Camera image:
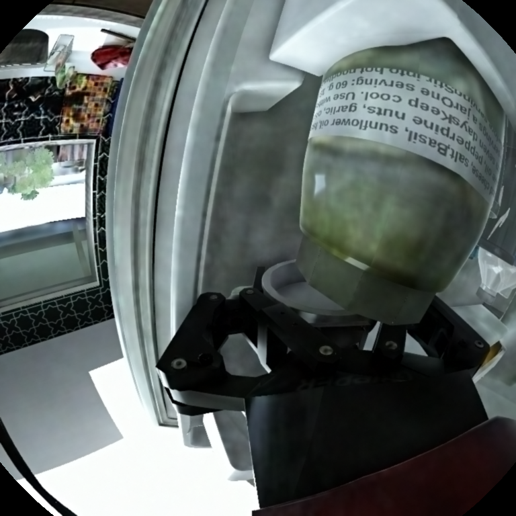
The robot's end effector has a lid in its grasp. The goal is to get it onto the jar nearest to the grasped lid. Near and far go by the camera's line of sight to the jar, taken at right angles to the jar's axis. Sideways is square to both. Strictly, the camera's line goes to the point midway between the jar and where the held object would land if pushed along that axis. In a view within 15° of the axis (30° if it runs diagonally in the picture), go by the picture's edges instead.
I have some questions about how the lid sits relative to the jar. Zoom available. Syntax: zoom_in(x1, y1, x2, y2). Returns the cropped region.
zoom_in(206, 110, 516, 420)
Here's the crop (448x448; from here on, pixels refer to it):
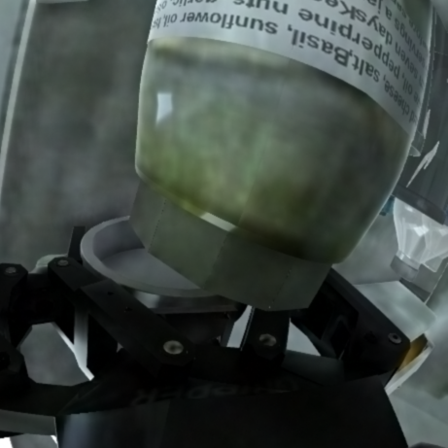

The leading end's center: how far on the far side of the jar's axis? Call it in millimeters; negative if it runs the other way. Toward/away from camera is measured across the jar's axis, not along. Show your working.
Leading end at (170, 245), jar at (226, 245)
Gap along the axis ≈ 17.7 mm
Pushed straight on, it lands at (185, 207)
Its miss has a component of 19.4 px further from the camera
Scale that way ≈ 0.9 px/mm
Offset = 19.4 / 0.9 = 21.6 mm
=> 21.6
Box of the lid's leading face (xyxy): [80, 214, 258, 296]
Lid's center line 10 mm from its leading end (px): (167, 266)
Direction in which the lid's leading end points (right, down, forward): [0.01, -0.94, -0.34]
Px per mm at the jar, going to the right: 3.0
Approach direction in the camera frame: [0.21, -0.89, -0.41]
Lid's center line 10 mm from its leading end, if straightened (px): (162, 265)
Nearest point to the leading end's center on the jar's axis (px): (206, 289)
